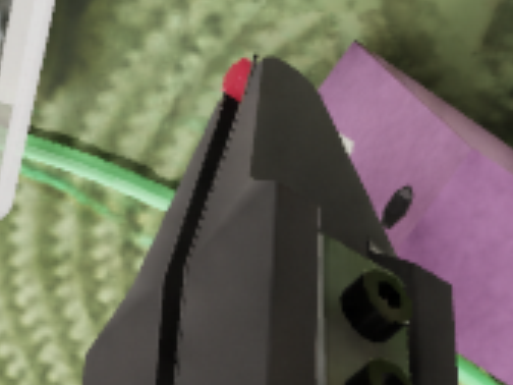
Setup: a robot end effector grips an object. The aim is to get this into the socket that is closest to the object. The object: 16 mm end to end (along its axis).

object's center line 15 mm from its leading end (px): x=235, y=76
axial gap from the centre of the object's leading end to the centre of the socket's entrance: 10.2 mm
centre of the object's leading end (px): x=347, y=153
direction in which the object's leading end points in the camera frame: [0.78, 0.55, 0.29]
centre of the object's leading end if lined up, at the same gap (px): x=324, y=158
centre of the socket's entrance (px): x=397, y=206
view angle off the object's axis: 67°

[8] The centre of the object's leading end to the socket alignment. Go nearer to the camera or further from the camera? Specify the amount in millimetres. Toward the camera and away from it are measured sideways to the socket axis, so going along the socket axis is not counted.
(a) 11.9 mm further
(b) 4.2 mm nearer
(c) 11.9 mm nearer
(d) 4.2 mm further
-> d

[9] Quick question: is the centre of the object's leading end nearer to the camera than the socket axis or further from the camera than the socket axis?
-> nearer
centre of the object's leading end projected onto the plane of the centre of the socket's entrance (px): x=420, y=202
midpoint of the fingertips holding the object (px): x=256, y=67
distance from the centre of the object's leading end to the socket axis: 4.6 mm
